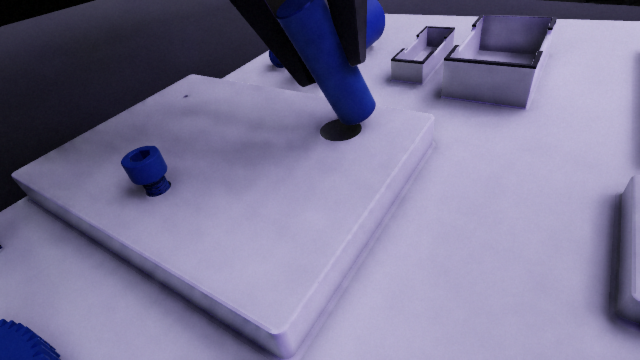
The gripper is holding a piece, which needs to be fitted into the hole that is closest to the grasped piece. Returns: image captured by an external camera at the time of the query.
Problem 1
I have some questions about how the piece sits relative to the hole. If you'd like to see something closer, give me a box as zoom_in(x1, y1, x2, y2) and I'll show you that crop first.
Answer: zoom_in(260, 0, 470, 210)
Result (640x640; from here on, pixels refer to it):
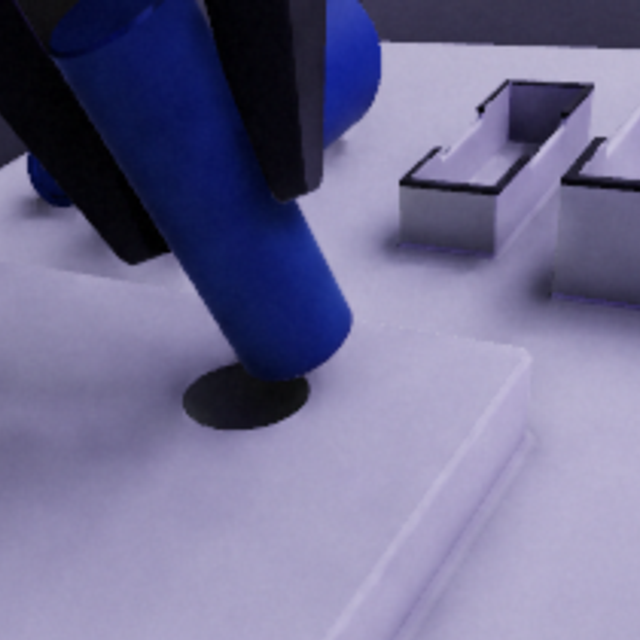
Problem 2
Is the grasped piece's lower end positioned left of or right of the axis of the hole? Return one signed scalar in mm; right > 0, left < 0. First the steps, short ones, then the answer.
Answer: Leading end at (297, 339), hole at (245, 393)
Gap along the axis ≈ 3.7 mm
Pushed straight in, it lands at (299, 363)
Its miss has a component of 56.7 px right
Scale that way ≈ 7.45 px/mm
Offset = 56.7 / 7.45 = 7.6 mm
So: 7.6
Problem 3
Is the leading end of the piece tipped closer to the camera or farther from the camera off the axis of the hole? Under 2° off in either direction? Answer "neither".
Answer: Farther
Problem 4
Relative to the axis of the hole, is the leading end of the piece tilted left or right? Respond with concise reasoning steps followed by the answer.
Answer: Leading end at (297, 339)
30 mm back along its center line: (194, 156)
If it were straight, that would be at (279, 113)
The difference has a component of 88.5 px left
At about 8.6 px/mm, that's 88.5 / 8.6 = 10.3 mm
Its top leans asin(10.3 / 30) = 20° that way, so its leading end points right
So: Right
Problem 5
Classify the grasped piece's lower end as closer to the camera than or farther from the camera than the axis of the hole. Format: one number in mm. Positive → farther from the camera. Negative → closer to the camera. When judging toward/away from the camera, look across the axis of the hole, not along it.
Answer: 6.2
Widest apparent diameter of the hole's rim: 127 px
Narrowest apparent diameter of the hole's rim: 66 px
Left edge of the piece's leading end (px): (243, 362)
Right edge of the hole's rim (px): (309, 386)
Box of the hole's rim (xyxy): [182, 361, 308, 429]
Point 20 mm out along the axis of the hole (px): (229, 253)
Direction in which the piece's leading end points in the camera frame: [0.47, 0.59, 0.66]
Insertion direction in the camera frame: [0.14, 0.76, 0.63]
